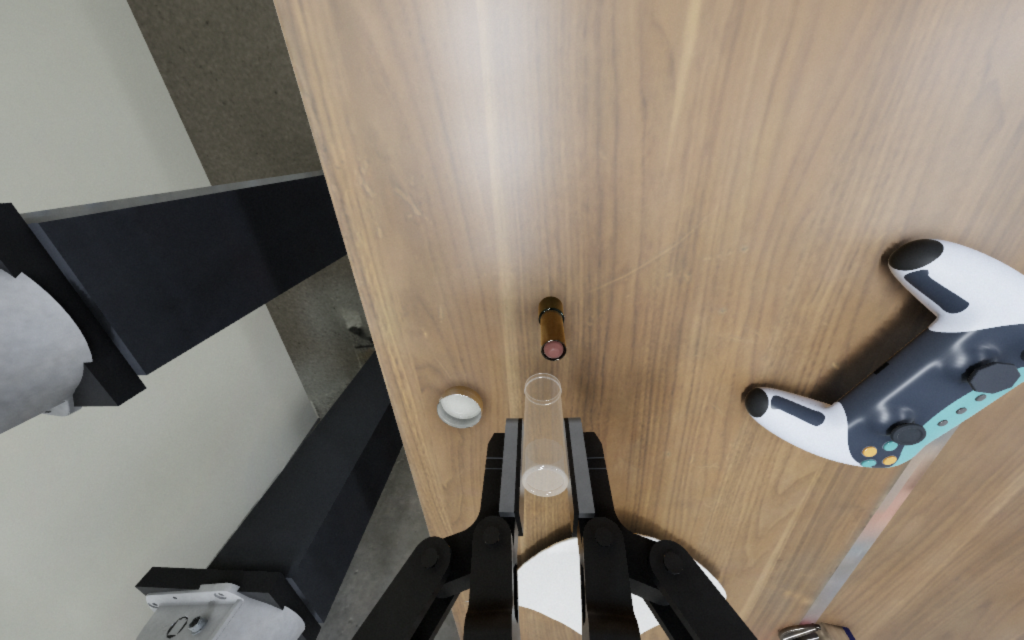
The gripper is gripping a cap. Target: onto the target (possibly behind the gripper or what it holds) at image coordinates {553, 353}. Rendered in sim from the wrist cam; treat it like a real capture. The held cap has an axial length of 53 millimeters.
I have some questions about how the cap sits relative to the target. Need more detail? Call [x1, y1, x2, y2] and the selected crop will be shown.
[470, 310, 610, 450]
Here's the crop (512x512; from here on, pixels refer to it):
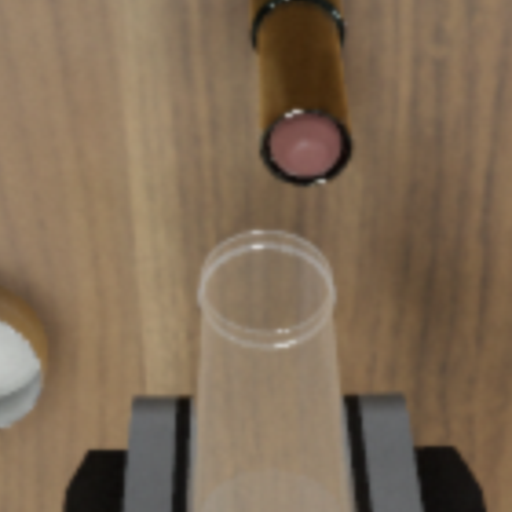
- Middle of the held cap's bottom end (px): (266, 282)
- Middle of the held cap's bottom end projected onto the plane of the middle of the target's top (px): (263, 152)
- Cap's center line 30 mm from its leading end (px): (270, 454)
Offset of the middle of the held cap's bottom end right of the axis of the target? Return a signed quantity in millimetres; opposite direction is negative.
-7
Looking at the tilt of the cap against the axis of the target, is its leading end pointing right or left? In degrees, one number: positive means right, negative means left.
0
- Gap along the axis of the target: 32 mm
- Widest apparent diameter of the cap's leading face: 133 px
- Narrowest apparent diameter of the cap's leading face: 102 px
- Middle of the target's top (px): (306, 159)
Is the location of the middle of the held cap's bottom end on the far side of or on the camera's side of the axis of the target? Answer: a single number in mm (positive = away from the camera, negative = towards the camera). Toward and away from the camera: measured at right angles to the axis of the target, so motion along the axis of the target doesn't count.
-2
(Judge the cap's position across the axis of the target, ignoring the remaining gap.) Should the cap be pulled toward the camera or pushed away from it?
pushed
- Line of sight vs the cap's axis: 40 deg
